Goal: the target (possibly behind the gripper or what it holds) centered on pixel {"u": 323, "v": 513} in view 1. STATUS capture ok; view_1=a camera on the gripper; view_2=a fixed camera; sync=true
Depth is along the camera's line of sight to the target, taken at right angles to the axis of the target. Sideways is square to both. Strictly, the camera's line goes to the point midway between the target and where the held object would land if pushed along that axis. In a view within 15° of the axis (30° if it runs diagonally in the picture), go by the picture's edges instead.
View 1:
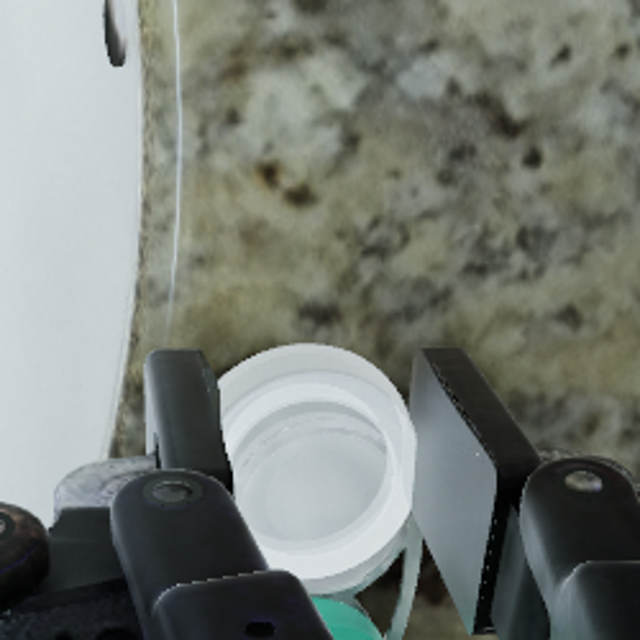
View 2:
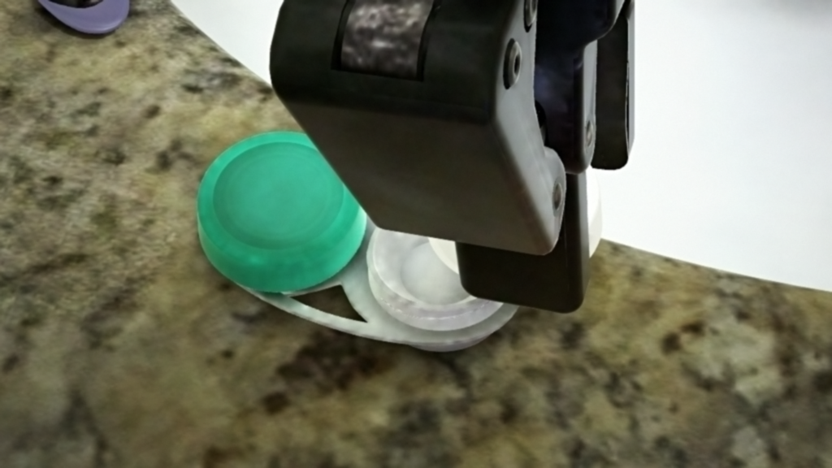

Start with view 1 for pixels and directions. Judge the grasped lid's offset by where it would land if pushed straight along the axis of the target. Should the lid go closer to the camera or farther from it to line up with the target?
Farther
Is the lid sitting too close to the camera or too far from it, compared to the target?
Too close
